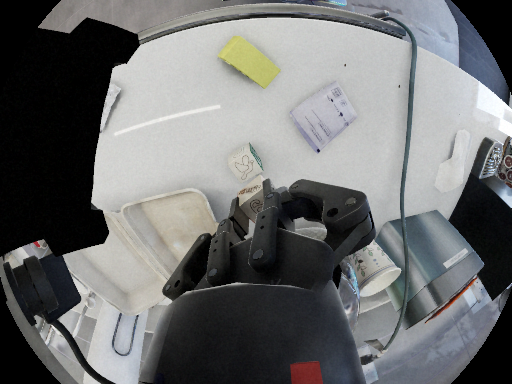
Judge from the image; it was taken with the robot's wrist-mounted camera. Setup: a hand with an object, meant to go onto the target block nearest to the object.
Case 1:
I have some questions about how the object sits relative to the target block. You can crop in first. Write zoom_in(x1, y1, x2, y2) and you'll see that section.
zoom_in(210, 130, 320, 240)
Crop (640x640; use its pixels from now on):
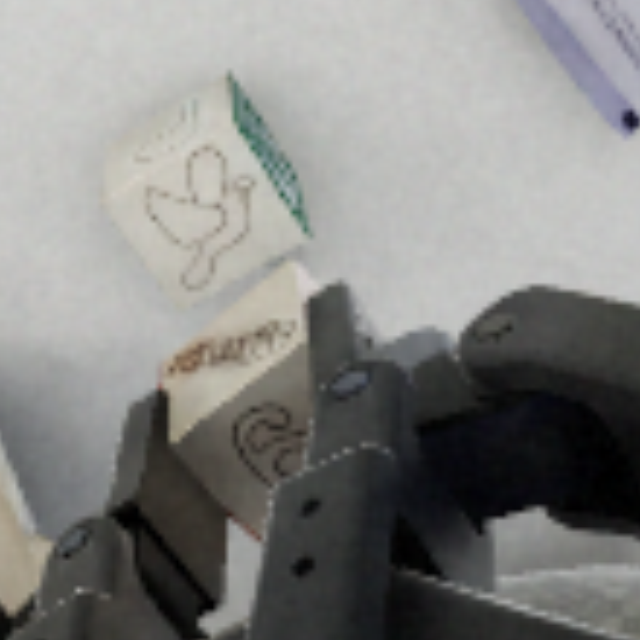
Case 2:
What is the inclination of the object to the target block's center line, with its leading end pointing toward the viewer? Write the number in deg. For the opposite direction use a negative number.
-3.0
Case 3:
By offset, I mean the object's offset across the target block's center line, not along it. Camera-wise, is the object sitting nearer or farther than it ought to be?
farther
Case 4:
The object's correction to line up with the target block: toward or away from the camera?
Toward
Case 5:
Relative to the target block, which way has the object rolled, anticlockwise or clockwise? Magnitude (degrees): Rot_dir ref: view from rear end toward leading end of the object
10.4° anticlockwise
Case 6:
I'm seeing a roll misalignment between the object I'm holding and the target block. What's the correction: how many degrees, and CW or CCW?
10.4° CW
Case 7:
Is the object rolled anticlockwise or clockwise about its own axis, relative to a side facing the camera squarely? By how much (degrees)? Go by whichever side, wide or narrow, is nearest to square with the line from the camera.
34.0° anticlockwise
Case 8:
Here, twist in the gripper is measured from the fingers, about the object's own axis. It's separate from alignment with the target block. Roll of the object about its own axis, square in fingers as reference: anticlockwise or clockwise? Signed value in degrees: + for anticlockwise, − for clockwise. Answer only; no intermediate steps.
8.3
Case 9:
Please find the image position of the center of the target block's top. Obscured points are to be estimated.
x=206, y=220
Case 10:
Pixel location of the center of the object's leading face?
x=277, y=363
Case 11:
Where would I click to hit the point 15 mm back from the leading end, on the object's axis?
x=283, y=408
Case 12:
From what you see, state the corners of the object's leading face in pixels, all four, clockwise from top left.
x=159, y=361, x=291, y=256, x=393, y=364, x=265, y=458
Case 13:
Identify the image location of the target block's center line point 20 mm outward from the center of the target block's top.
x=210, y=269
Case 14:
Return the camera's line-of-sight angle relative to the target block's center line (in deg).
26.0
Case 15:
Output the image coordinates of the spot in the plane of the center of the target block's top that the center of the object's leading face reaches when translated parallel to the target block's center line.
x=264, y=284
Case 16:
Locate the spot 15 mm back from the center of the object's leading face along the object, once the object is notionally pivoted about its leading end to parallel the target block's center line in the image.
x=285, y=412
